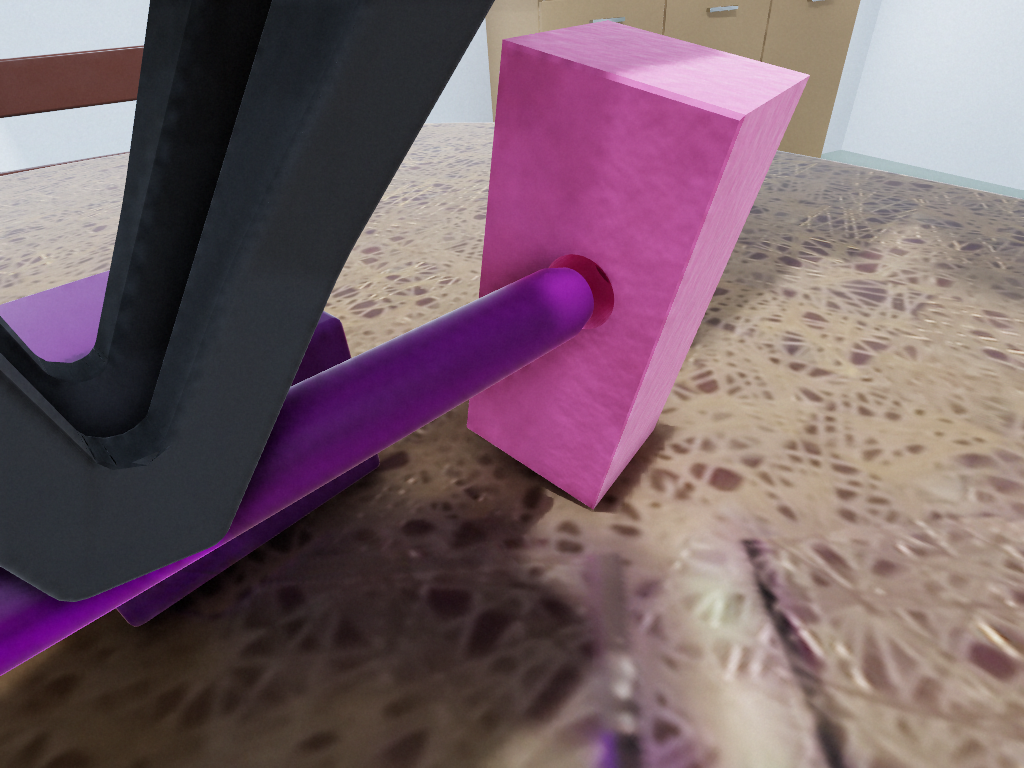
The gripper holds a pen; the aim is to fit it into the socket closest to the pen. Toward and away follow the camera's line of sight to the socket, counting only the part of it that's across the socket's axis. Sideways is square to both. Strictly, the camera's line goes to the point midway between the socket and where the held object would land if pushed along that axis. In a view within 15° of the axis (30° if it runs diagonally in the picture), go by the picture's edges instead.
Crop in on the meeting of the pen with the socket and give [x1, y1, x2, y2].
[350, 140, 680, 470]
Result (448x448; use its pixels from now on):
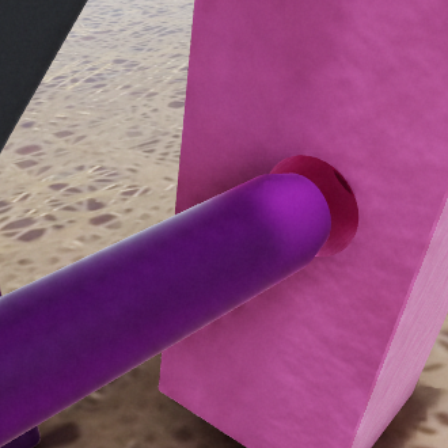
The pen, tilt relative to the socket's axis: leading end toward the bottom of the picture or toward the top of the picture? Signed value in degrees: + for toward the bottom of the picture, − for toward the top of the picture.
8
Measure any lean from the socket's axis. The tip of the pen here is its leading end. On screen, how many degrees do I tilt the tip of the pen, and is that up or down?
8°, up
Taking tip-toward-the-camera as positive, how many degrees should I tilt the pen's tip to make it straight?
-7 degrees
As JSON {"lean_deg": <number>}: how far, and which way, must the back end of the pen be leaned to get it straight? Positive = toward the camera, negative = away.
{"lean_deg": 7}
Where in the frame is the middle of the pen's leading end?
(299, 212)
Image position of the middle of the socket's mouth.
(309, 207)
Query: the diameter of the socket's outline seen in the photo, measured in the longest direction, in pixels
108
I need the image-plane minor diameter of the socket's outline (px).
85
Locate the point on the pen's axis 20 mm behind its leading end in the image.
(188, 271)
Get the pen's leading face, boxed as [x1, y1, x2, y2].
[267, 169, 333, 254]
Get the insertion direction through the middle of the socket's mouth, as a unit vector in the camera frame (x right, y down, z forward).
[0.59, -0.50, 0.63]
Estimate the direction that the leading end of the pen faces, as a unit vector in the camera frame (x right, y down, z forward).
[0.72, -0.43, 0.54]
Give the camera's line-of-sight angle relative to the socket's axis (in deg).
39
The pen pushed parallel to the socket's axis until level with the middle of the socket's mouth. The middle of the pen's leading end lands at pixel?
(307, 206)
